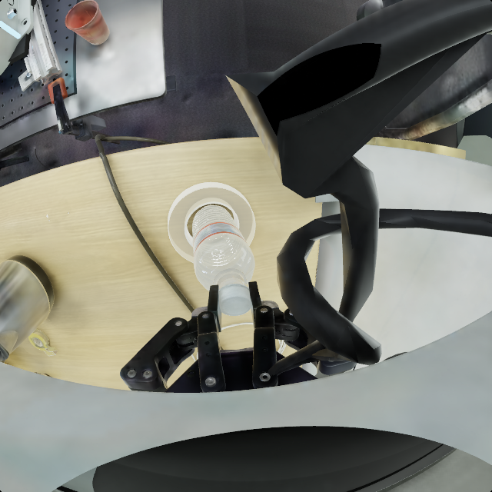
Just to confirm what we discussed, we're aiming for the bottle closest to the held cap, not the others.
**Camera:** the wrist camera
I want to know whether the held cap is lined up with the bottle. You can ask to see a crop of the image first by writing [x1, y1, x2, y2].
[180, 260, 280, 360]
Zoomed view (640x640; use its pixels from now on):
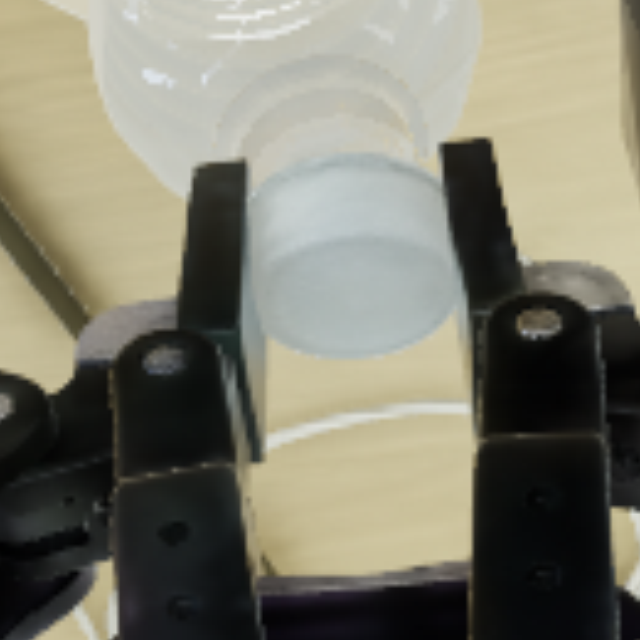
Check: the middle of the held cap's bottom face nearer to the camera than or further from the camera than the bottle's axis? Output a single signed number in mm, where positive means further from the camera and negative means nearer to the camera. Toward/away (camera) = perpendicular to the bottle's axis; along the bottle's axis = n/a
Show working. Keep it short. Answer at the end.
Leading end at x=348, y=227, bottle at x=335, y=196
Gap along the axis ≈ 10.5 mm
Pushed straight on, it lands at x=334, y=182
Its miss has a component of 13.5 px nearer to the camera
Scale that way ≈ 6.09 px/mm
Offset = 13.5 / 6.09 = 2.2 mm
So: -2.2
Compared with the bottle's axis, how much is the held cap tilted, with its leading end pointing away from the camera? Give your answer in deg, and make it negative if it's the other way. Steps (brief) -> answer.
Leading end at x=348, y=227
10 mm back along its center line: x=353, y=288
If it were straight, that would be at x=362, y=273
The difference has a component of 13.9 px further from the camera
At about 6.32 px/mm, that's 13.9 / 6.32 = 2.2 mm
Its tail end leans asin(2.2 / 10) = 13° that way, so its leading end points nearer to the camera
So: -13
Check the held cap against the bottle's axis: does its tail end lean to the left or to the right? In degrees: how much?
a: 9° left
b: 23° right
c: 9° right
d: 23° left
a
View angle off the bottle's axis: 35°
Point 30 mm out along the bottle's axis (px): x=378, y=335
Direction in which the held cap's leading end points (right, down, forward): [-0.10, -0.62, 0.78]
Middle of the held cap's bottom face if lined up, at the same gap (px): x=349, y=241
